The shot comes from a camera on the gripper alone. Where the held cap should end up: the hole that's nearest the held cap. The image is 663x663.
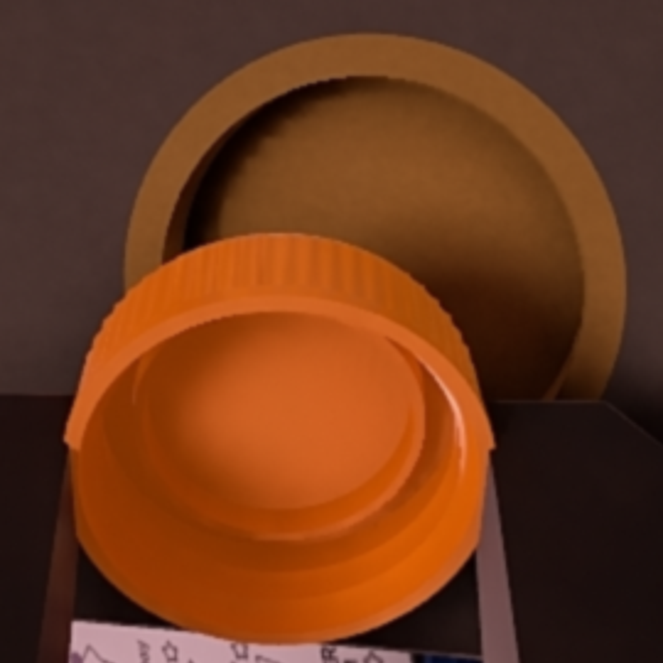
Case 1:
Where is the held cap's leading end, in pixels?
(278, 397)
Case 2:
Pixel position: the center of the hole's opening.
(366, 294)
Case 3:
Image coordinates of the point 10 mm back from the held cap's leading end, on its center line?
(278, 474)
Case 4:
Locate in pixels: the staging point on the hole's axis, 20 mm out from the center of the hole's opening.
(322, 353)
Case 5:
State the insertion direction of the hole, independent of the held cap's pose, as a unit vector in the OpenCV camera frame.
[0.22, -0.29, 0.93]
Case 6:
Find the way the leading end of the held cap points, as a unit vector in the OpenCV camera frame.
[0.01, -0.57, 0.82]
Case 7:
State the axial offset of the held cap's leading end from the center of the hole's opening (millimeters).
14.4 mm
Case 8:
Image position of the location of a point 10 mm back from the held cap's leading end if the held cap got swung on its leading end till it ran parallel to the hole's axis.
(249, 436)
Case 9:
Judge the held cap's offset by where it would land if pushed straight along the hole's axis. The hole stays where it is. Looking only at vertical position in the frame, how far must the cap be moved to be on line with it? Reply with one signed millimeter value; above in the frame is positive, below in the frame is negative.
+5.2 mm
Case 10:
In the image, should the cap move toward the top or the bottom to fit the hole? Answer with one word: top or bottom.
top
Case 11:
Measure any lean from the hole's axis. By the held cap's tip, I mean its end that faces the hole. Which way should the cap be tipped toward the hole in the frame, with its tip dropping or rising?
dropping
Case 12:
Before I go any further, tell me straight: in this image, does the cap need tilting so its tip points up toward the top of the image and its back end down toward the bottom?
No
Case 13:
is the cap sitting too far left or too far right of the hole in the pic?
too far left
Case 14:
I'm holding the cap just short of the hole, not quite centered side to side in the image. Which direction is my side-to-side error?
Leftward.
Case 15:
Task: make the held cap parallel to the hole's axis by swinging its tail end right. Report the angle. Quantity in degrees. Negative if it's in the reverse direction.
-11.5
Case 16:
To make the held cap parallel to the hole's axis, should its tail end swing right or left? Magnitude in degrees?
left, 11.5 deg
